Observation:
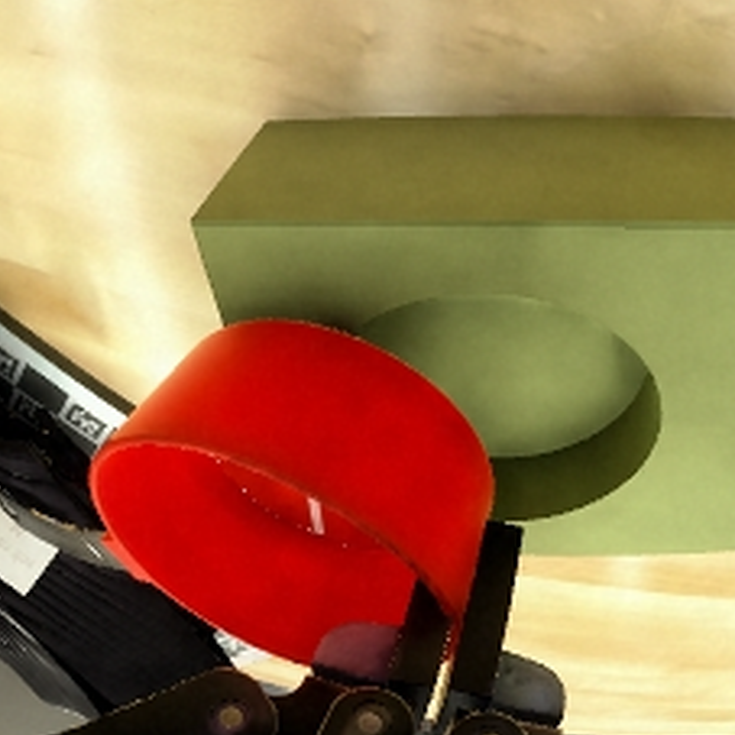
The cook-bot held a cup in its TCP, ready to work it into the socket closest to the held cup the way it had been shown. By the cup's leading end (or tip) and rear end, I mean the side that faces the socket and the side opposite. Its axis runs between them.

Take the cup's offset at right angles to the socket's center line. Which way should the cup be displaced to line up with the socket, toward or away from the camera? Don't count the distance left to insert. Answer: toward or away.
toward
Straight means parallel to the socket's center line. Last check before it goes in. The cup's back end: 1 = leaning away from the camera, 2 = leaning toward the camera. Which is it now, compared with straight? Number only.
2
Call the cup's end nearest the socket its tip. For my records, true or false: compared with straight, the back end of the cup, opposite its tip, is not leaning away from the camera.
True
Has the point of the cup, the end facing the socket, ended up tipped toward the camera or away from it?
Away from it
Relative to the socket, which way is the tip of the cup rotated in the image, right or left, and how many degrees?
Right, 9 degrees
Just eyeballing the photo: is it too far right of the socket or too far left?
It's too far left.
